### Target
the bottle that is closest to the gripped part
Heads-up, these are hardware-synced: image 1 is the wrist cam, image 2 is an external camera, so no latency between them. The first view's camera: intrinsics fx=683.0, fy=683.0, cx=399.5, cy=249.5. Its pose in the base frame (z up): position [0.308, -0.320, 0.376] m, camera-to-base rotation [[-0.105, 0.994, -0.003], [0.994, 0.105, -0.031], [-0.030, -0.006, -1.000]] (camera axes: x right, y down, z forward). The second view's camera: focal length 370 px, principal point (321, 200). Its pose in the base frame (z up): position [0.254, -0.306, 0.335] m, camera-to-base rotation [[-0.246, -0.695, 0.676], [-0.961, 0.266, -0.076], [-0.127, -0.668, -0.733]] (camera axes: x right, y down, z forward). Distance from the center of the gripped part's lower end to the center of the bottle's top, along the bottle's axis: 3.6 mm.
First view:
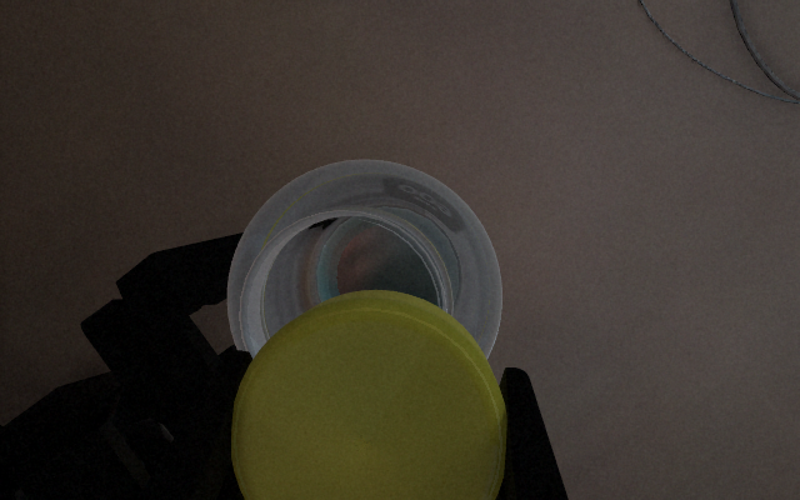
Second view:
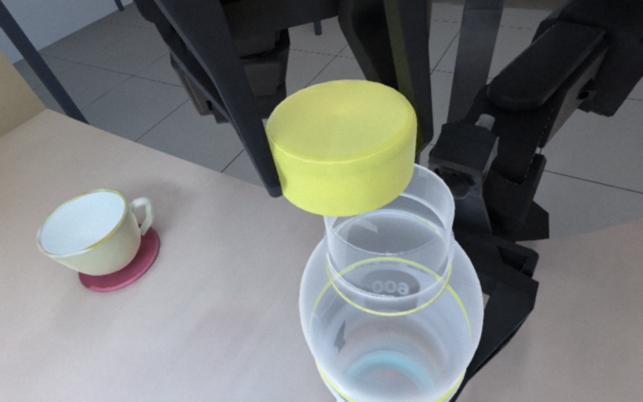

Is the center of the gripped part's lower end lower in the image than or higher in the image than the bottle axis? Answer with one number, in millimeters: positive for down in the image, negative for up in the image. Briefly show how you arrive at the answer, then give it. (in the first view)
Leading end at (376, 410), bottle at (342, 314)
Gap along the axis ≈ 3.6 mm
Pushed straight on, it lands at (377, 405)
Its miss has a component of 91.6 px down in the image
Scale that way ≈ 5.66 px/mm
Offset = 91.6 / 5.66 = 16.2 mm
=> 16.2
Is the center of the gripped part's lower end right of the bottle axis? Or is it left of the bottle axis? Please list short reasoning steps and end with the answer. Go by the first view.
Leading end at (376, 410), bottle at (342, 314)
Gap along the axis ≈ 3.6 mm
Pushed straight on, it lands at (377, 405)
Its miss has a component of 35.4 px right
Scale that way ≈ 5.64 px/mm
Offset = 35.4 / 5.64 = 6.3 mm
=> Right
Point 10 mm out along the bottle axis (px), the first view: (335, 319)
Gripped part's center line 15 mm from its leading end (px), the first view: (368, 436)
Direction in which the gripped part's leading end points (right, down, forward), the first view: [0.04, -0.02, 1.00]
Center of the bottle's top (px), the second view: (386, 202)
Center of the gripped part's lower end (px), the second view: (343, 166)
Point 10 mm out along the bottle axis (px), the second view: (386, 177)
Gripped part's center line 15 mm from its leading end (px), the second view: (339, 125)
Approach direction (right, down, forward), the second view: [0.13, 0.67, 0.73]
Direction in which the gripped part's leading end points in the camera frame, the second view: [0.12, 0.69, 0.71]
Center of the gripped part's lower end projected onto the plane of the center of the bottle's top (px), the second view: (344, 174)
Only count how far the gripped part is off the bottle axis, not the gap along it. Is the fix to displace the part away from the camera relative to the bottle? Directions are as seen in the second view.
No
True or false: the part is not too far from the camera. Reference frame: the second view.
False
